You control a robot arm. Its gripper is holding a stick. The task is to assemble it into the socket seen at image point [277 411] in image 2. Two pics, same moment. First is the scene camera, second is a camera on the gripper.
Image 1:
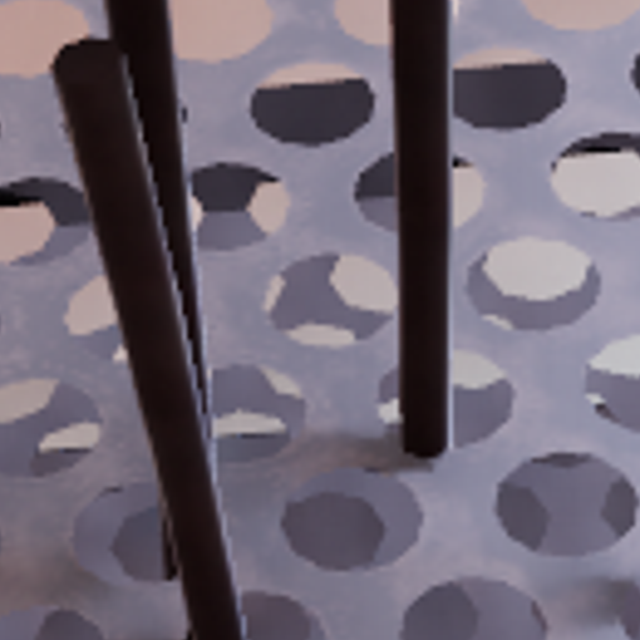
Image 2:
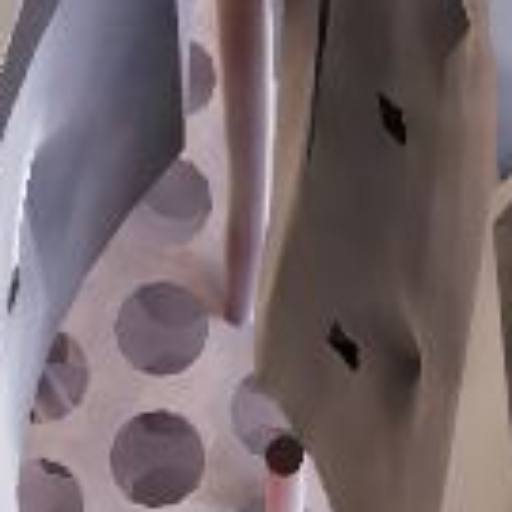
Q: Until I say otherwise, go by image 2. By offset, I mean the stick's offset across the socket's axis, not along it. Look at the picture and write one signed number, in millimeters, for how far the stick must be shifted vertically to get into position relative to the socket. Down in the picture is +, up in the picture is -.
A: +8.3 mm
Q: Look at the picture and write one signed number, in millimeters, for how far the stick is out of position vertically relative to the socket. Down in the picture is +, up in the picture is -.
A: -8.3 mm
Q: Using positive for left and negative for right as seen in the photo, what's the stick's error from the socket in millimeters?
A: +3.3 mm
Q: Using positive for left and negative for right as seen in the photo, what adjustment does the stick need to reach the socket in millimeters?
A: -3.3 mm
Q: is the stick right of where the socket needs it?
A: no
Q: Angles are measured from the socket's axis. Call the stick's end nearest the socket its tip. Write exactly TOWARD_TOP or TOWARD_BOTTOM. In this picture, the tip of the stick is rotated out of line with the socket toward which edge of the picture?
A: TOWARD_BOTTOM
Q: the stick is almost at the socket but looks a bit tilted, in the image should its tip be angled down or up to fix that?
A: its tip should be angled up.
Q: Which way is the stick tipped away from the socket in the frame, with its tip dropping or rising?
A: dropping
